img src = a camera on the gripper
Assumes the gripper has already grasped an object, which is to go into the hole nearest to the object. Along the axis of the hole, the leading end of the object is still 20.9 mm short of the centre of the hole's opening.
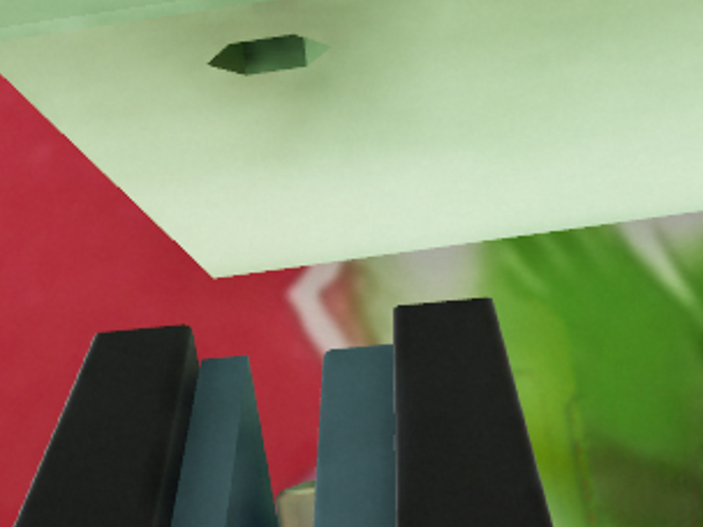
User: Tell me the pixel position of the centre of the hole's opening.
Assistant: (269, 55)

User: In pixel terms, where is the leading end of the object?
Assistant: (322, 485)

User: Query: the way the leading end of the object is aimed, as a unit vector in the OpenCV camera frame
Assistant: [-0.14, -0.99, 0.06]

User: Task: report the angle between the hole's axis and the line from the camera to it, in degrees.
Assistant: 71

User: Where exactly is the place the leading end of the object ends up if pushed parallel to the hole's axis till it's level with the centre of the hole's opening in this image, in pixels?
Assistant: (275, 81)

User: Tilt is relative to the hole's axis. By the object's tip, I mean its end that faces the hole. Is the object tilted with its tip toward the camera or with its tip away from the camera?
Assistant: It's tilted 14° with its tip toward the camera.

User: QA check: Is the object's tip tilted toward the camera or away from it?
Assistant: The tip is tilted 14° toward the camera.

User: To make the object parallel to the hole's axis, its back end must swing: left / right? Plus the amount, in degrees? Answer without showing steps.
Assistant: 1° left

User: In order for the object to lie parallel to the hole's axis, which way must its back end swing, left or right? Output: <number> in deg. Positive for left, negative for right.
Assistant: 1

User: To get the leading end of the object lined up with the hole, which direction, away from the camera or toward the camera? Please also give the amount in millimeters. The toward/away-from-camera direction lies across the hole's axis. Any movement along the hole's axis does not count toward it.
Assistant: 4 mm toward
